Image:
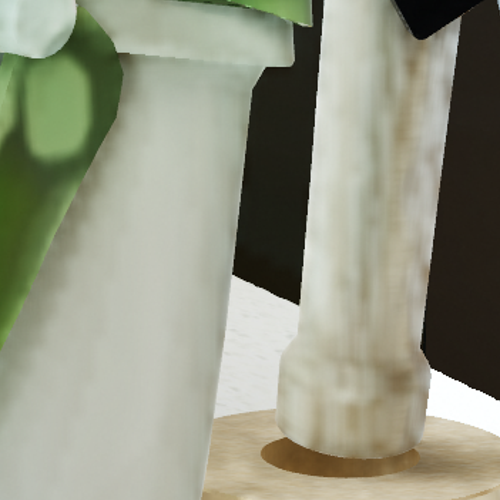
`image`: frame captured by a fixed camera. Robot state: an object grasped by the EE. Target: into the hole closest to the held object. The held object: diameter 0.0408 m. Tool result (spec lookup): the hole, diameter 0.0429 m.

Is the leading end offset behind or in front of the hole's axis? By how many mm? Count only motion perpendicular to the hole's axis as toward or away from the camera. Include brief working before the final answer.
Leading end at (348, 430), hole at (340, 454)
Gap along the axis ≈ 6.5 mm
Pushed straight in, it lands at (348, 454)
Its miss has a component of 0.6 px away from the viewer
Scale that way ≈ 1.05 px/mm
Offset = 0.6 / 1.05 = 0.6 mm
=> 0.6 mm behind
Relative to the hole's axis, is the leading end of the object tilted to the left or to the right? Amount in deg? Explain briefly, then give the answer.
Leading end at (348, 430)
50 mm back along its center line: (367, 252)
If it were straight, that would be at (353, 244)
The difference has a component of 14.7 px to the right
At about 3.87 px/mm, that's 14.7 / 3.87 = 3.8 mm
Its rear end leans asin(3.8 / 50) = 4° that way, so its leading end points to the left
=> 4 degrees left
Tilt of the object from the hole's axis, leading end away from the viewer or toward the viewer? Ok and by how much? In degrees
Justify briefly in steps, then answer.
Leading end at (348, 430)
50 mm back along its center line: (367, 252)
If it were straight, that would be at (353, 244)
The difference has a component of 5.5 px toward the viewer
At about 0.87 px/mm, that's 5.5 / 0.87 = 6.3 mm
Its rear end leans asin(6.3 / 50) = 7° that way, so its leading end points away from the viewer
=> 7 degrees away
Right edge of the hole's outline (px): (422, 456)
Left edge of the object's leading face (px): (273, 423)
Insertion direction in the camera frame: [-0.02, 0.97, 0.25]
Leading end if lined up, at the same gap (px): (340, 431)
